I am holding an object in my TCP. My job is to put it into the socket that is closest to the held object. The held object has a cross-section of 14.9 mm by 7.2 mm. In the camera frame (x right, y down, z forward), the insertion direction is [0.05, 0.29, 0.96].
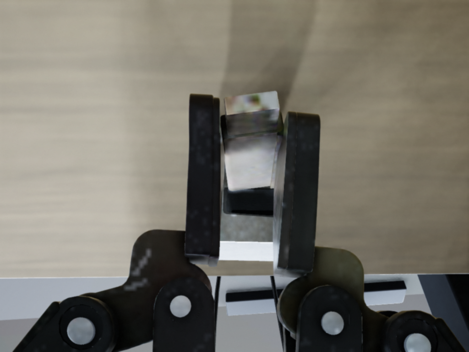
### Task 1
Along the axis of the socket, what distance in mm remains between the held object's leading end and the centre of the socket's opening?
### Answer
Hard to tell from nearly end-on: probably 0 to 18 mm. A side view would settle it.
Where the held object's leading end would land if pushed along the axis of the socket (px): (251, 183)
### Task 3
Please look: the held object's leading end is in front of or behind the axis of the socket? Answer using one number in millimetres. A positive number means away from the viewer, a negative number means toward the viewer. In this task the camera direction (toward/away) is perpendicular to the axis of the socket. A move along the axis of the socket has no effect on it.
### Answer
6.2
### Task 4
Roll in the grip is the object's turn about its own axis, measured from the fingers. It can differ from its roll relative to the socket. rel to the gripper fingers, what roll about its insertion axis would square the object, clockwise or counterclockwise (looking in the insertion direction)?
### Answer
clockwise
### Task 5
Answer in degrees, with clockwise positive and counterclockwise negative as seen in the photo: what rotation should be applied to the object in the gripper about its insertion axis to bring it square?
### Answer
+9°
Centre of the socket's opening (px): (251, 202)
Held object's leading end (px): (251, 180)
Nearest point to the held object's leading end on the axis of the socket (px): (251, 199)
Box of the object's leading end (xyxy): [226, 166, 276, 192]
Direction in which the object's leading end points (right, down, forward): [0.02, 0.32, 0.95]
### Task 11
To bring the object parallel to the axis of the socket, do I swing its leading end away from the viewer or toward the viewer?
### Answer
Away
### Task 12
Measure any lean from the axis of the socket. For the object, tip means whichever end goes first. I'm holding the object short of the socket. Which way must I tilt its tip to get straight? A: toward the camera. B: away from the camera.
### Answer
B
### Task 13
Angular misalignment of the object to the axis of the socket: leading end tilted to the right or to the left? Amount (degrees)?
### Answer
Left, 1°
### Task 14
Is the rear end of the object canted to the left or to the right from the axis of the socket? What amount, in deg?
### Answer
Right, 1°
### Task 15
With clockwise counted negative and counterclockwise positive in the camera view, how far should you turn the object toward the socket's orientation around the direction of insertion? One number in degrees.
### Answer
-9°
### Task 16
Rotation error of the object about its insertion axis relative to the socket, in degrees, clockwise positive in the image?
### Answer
-9
